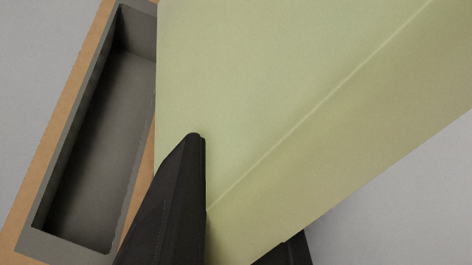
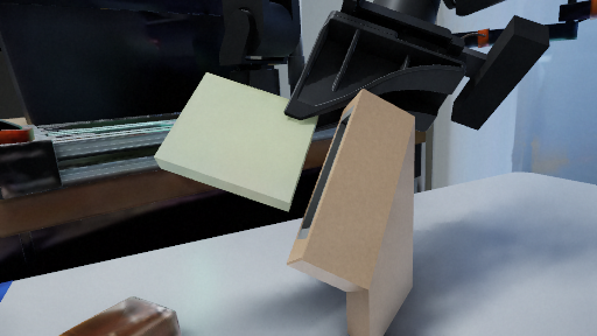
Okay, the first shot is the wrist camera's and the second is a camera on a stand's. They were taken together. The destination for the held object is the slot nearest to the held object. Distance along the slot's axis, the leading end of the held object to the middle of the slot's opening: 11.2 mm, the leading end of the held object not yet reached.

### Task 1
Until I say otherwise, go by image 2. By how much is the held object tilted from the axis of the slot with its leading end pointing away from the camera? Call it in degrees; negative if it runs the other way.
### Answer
-12

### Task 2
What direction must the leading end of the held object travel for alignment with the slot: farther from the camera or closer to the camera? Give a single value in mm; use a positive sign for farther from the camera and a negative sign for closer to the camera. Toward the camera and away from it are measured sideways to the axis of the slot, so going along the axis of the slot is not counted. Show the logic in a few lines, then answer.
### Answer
Image 2: leading end at [305, 157], slot at [327, 168]
Image 1: leading end at [183, 121], slot at [115, 106]
Let g be the gap along the axis, d the offset away from image 2's camera, and s the offset downward in image 2
s ≈ -0.3 mm
In image 2 it looks 14.8 mm out along the axis: 0.98 g + 0.22 d = 14.8
In image 1 it looks 15.1 mm across the axis (right is positive): 0.85 d + 0.53 s = 15.1
Solving: g = 11.1 mm, d = 18.0 mm
Final answer: -18.0

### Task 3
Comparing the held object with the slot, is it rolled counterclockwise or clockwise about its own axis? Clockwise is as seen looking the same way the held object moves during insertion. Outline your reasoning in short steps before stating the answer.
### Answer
Across its leading end, its midline runs from [288, 209] to [319, 114]
Matched to the slot, that would run from [287, 213] to [320, 108]
So it's rolled about 10° counterclockwise
Final answer: counterclockwise
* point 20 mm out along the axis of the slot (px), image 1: [128, 47]
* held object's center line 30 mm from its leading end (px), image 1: [262, 29]
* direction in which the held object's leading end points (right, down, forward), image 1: [-0.55, 0.56, 0.62]
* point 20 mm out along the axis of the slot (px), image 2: [295, 153]
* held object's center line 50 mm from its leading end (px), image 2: [227, 135]
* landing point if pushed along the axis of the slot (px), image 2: [321, 165]
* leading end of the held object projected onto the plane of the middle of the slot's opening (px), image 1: [172, 150]
